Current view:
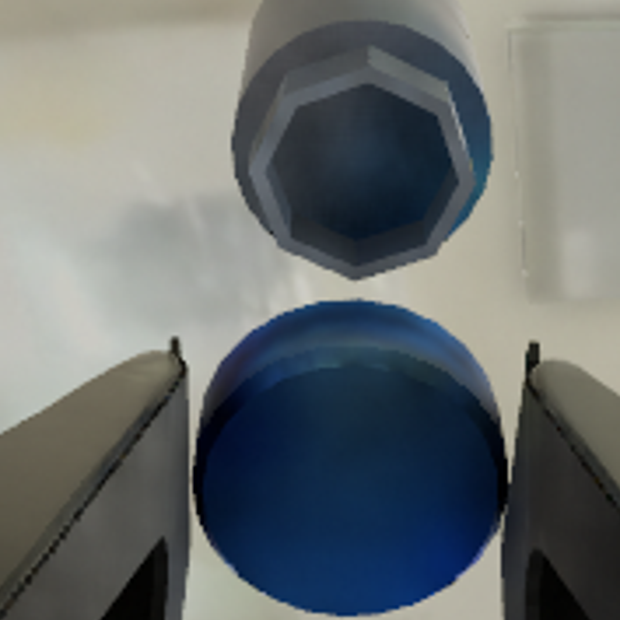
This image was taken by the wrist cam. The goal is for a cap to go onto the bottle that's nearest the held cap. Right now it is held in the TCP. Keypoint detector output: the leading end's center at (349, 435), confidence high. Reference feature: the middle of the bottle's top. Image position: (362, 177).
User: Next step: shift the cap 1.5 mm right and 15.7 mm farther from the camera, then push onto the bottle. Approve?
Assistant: Not yet. That move goes the wrong way. Shift the cap 1.5 mm right and 15.7 mm closer to the camera. Then guide it straight on.

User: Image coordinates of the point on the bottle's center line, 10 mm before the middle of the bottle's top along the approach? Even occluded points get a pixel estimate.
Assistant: (363, 217)

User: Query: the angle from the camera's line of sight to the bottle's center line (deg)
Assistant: 20.1

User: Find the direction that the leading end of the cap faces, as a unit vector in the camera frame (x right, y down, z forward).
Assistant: [0.00, -0.51, 0.86]

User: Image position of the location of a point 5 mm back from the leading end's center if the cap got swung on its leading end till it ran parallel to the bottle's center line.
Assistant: (349, 464)

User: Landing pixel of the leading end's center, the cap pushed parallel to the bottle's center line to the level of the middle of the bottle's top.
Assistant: (348, 333)
